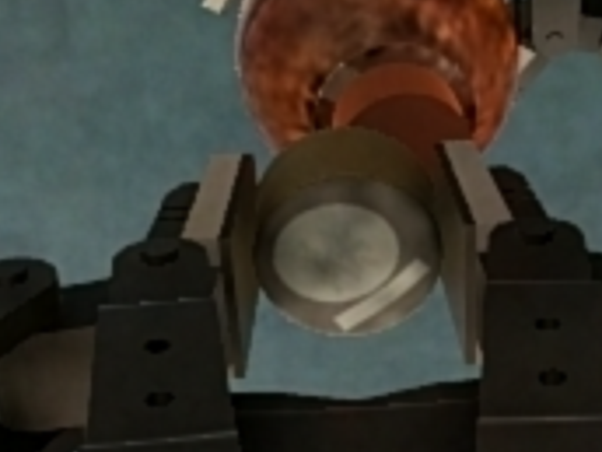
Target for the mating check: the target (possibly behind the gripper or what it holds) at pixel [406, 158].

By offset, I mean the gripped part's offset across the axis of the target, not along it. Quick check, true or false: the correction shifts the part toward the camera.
True

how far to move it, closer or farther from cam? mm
closer, 2.2 mm

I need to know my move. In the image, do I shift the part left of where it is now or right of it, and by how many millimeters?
Right of it, 12.2 mm
